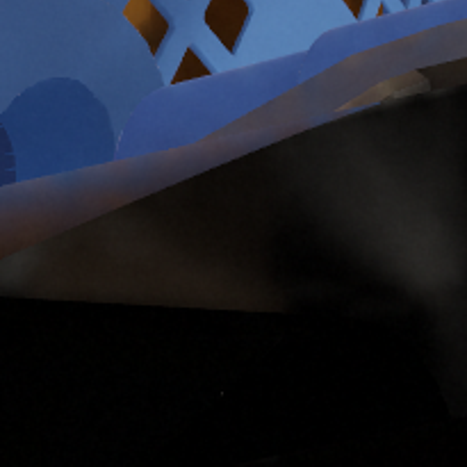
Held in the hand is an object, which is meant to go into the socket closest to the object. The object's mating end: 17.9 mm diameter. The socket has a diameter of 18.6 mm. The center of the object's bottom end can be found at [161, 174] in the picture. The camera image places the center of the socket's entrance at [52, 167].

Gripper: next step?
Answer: Tilt the object's tail end 2° down in the image and 2° closer to the camera, pivoting on its leading end. Move the object 3 mm up in the image. Then push it straight in.
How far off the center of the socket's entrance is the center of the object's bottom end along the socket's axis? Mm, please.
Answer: 12 mm
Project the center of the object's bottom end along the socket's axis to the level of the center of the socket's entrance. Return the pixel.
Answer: [53, 198]
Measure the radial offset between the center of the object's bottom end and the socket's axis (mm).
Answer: 3
